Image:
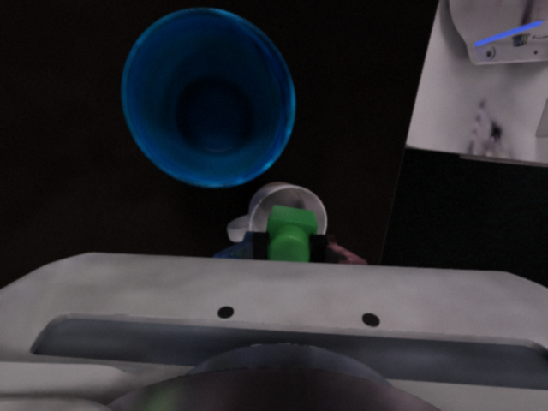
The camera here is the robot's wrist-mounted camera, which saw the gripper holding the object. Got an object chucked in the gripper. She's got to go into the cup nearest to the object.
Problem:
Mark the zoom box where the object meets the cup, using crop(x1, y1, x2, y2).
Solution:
crop(230, 130, 390, 290)
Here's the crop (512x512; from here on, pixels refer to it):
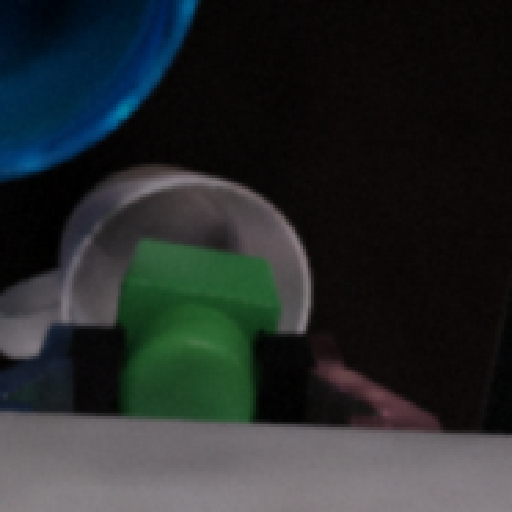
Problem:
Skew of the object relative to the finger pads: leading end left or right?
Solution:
Right
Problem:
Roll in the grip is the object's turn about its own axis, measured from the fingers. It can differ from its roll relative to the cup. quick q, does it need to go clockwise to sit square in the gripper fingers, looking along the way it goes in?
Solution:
no
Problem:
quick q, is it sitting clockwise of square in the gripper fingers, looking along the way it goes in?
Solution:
yes
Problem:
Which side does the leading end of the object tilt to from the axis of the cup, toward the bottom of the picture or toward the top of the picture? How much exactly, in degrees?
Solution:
1° down
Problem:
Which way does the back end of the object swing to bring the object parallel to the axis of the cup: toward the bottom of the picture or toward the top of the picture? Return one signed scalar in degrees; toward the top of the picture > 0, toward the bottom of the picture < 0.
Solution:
-1
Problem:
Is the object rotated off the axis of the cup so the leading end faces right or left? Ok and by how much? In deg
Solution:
16° right
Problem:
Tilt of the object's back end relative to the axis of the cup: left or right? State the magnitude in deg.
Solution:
16° left
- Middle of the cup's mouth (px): (188,305)
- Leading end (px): (193,310)
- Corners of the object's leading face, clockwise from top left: (138,236), (272,258), (247,382), (118,360)
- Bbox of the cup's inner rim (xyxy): [69, 185, 303, 416]
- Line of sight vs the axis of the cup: 23°
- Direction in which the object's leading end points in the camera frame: [0.09, -0.23, 0.97]
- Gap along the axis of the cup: 5.2 mm
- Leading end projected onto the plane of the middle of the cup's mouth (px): (188,303)
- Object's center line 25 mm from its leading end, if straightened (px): (223,348)
